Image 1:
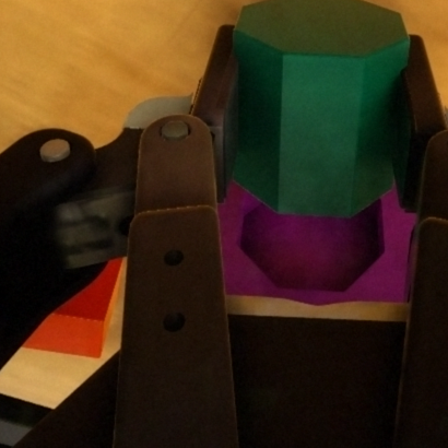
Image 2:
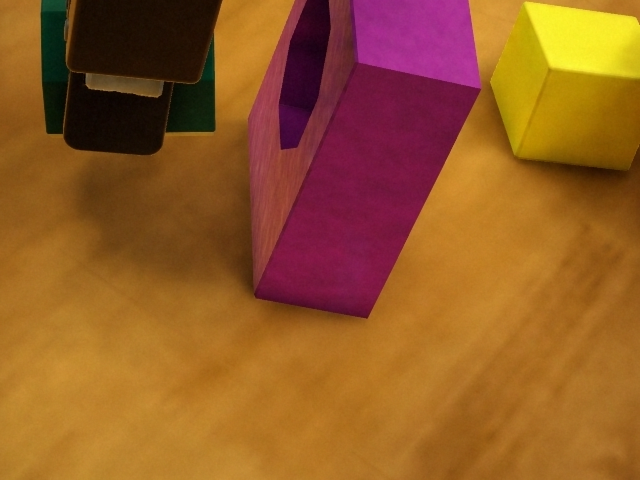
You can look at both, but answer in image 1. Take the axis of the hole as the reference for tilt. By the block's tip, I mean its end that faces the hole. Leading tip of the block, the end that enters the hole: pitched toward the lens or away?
Toward the lens

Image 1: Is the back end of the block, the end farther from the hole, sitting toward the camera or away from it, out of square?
Away from it
